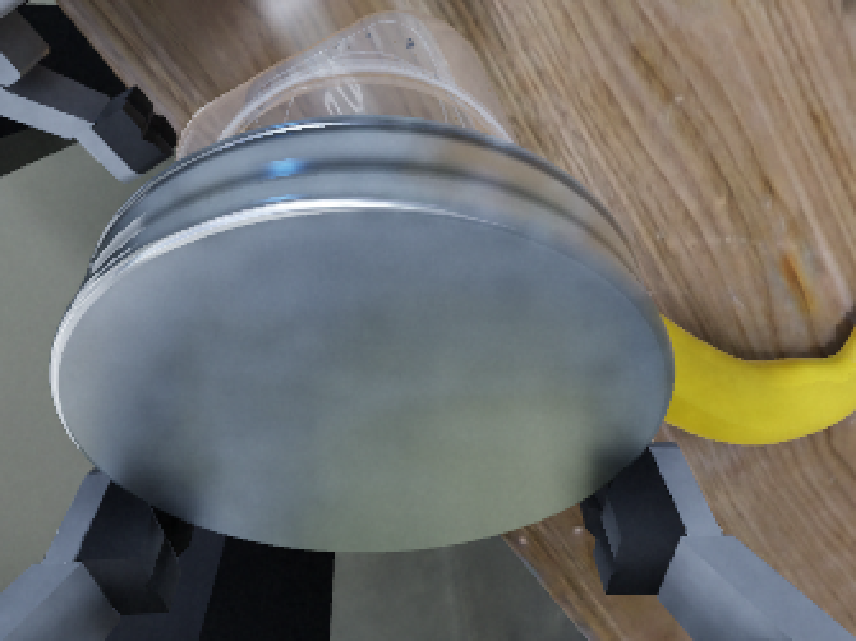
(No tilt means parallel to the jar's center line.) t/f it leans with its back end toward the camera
false
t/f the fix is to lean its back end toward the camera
true
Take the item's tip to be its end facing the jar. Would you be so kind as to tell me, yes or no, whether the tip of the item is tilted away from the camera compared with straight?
No
